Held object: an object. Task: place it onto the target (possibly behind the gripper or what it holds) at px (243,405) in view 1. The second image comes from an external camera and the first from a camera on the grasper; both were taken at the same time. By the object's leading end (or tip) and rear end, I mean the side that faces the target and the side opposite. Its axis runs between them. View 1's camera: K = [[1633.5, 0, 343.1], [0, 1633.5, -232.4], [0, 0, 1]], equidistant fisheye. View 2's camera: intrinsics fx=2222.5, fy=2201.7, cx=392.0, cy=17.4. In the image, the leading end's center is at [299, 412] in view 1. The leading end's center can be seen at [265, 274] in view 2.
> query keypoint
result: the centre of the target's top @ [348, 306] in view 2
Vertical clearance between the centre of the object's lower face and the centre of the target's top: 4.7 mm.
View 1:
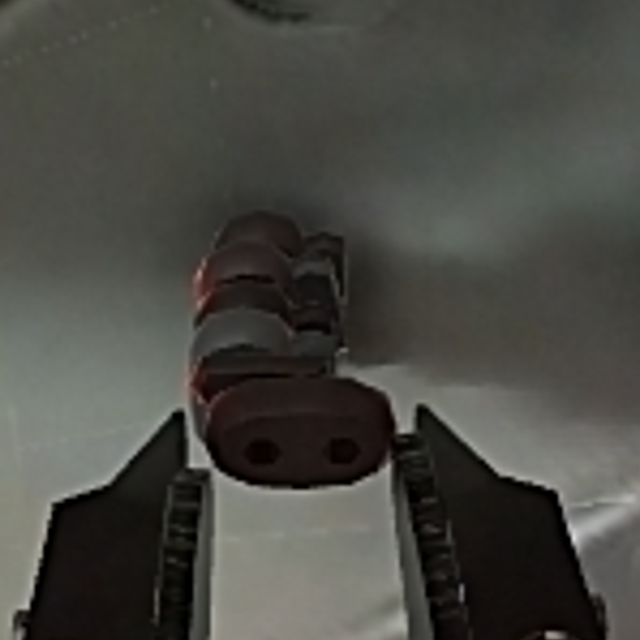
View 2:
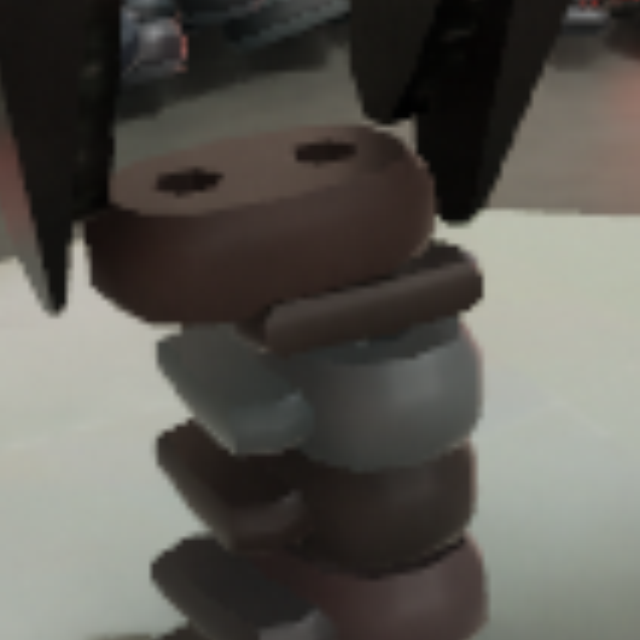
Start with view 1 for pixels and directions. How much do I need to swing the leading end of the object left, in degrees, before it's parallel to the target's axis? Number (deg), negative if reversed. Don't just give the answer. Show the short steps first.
Leading end at [299, 412]
10 mm back along its center line: [303, 468]
If it were straight, that would be at [301, 469]
The difference has a component of 1.4 px right
At about 8.91 px/mm, that's 1.4 / 8.91 = 0.2 mm
Its rear end leans asin(0.2 / 10) = 1° that way, so its leading end points left
Answer: -1
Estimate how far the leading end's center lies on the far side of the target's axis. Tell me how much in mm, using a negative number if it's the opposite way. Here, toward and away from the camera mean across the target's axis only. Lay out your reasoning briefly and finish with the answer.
View 1: leading end at [299, 412], target at [243, 405]
View 2: leading end at [265, 274], target at [348, 306]
Let g be the gap along the axis, d the offset away from view 1's camera, and s the offset to the right in view 1
s ≈ 6.6 mm
In view 1 it looks 0.8 mm out along the axis: 0.65 g + 0.76 d - 0.02 s = 0.8
In view 2 it looks 2.3 mm out along the axis: 0.92 g + 0.36 d - 0.15 s = 2.3
Solving: g = 4.7 mm, d = -2.8 mm
Answer: -2.8
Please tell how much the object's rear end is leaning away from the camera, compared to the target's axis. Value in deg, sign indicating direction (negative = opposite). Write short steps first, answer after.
Leading end at [299, 412]
10 mm back along its center line: [303, 468]
If it were straight, that would be at [301, 469]
The difference has a component of 0.7 px toward the camera
At about 6.31 px/mm, that's 0.7 / 6.31 = 0.1 mm
Its rear end leans asin(0.1 / 10) = 1° that way, so its leading end points away from the camera
Answer: -1
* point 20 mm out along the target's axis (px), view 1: [242, 519]
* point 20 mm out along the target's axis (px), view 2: [328, 12]
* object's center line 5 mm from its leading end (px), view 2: [258, 200]
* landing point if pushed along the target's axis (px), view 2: [270, 343]
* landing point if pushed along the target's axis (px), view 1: [298, 387]
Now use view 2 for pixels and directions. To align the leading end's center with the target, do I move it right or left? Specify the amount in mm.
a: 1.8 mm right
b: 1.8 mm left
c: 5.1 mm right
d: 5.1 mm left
c
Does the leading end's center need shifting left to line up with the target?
no
